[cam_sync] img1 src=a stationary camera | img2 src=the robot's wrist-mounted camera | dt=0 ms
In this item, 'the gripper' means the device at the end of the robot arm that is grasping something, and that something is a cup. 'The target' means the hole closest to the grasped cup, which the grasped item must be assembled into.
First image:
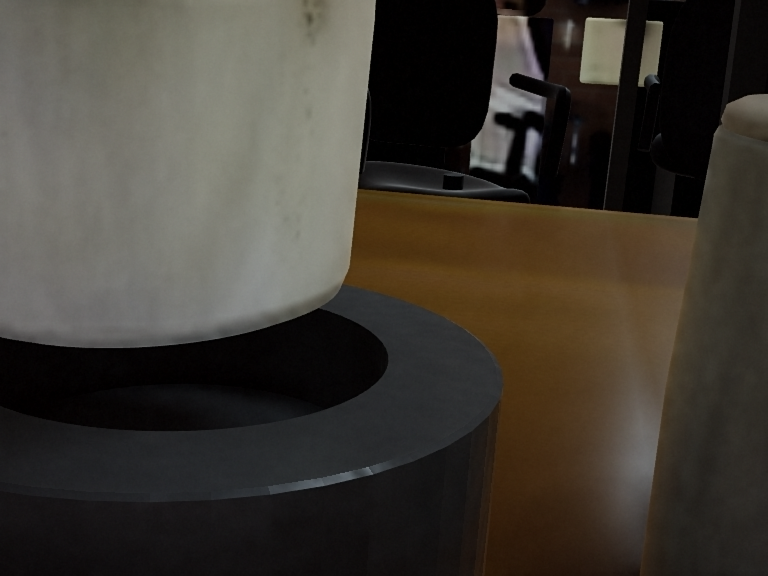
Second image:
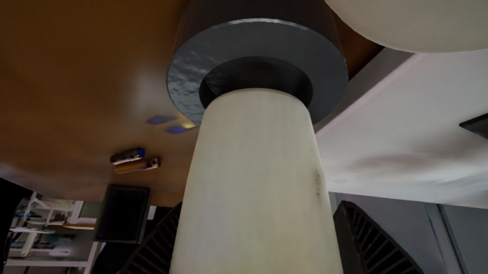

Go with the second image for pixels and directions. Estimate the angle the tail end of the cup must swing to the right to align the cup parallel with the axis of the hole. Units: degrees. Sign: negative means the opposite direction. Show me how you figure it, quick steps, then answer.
Leading end at (255, 116)
50 mm back along its center line: (255, 193)
If it were straight, that would be at (256, 191)
The difference has a component of 0.6 px to the left
At about 1.79 px/mm, that's 0.6 / 1.79 = 0.3 mm
Its tail end leans asin(0.3 / 50) = 0° that way
Final answer: 0
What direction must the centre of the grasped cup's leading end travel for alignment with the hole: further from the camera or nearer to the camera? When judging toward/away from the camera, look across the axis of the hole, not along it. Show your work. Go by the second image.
The second image: leading end at (255, 116), hole at (255, 100)
The first image: leading end at (152, 293), hole at (179, 346)
Let g be the gap along the axis, d the offset away from the second image's camera, and s the offset to the right in the second image
s ≈ 0.5 mm
In the second image it looks 10.6 mm out along the axis: 0.79 g + 0.61 d = 10.6
In the first image it looks -4.6 mm across the axis (right is positive): -1.0 d - 0.01 s = -4.6
Solving: g = 9.9 mm, d = 4.6 mm
Final answer: Nearer
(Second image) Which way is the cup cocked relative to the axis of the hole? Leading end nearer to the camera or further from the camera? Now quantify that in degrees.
Nearer, 4 degrees
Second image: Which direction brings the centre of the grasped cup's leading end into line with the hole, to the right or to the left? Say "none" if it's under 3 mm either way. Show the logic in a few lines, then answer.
Leading end at (255, 116), hole at (255, 100)
Gap along the axis ≈ 9.8 mm
Pushed straight in, it lands at (255, 104)
Its miss has a component of 0.7 px to the right
Scale that way ≈ 1.49 px/mm
Offset = 0.7 / 1.49 = 0.5 mm
Final answer: none
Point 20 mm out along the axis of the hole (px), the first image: (180, 235)
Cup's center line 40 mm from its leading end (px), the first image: (137, 55)
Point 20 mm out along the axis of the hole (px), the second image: (255, 126)
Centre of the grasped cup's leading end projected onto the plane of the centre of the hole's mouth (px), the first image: (152, 347)
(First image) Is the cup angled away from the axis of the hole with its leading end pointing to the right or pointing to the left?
Right
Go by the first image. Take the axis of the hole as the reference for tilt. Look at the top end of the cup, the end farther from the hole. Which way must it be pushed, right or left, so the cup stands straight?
Right
